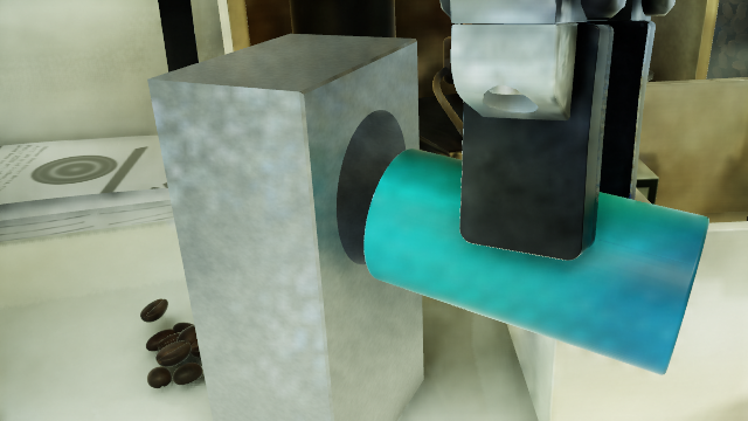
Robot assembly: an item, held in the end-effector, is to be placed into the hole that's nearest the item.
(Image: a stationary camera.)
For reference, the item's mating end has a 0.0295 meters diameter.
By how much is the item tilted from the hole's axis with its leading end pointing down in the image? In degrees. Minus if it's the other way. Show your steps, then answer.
Leading end at (396, 214)
50 mm back along its center line: (636, 282)
If it were straight, that would be at (642, 255)
The difference has a component of 28.3 px down in the image
At about 5.42 px/mm, that's 28.3 / 5.42 = 5.2 mm
Its tail end leans asin(5.2 / 50) = 6° that way, so its leading end points up in the image
So: -6
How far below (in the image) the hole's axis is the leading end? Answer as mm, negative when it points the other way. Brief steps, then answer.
Leading end at (396, 214), hole at (375, 188)
Gap along the axis ≈ 7.6 mm
Pushed straight in, it lands at (365, 209)
Its miss has a component of 22.4 px down in the image
Scale that way ≈ 4.47 px/mm
Offset = 22.4 / 4.47 = 5.0 mm
So: 5.0
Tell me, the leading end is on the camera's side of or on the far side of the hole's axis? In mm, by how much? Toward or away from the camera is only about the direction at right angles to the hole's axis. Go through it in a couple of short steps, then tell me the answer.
Leading end at (396, 214), hole at (375, 188)
Gap along the axis ≈ 7.6 mm
Pushed straight in, it lands at (365, 209)
Its miss has a component of 6.2 px towards the camera
Scale that way ≈ 1.93 px/mm
Offset = 6.2 / 1.93 = 3.2 mm
So: Camera's side, 3.2 mm
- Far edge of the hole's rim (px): (404, 193)
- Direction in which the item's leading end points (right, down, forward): [-0.87, -0.25, 0.42]
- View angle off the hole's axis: 65 deg
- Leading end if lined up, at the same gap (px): (406, 192)
